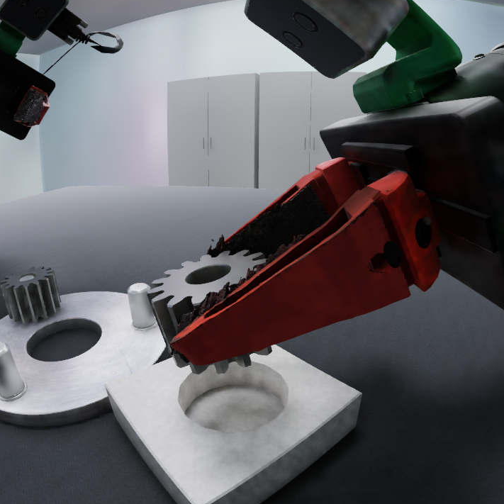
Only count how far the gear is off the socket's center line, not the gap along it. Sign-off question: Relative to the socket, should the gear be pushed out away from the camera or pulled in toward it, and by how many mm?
Out away from the camera, 2.4 mm

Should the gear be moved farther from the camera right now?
Yes

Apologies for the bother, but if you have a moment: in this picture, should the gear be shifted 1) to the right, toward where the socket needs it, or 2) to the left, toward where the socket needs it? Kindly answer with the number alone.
1

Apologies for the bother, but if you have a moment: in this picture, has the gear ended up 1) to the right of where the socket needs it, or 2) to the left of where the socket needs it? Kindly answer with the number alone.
2

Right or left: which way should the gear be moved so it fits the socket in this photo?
right

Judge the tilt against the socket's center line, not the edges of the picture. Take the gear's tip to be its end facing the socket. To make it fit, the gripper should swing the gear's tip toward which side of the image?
Left

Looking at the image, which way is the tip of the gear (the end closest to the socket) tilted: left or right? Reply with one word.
right

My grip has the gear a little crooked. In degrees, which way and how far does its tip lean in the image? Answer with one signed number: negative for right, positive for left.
-12°
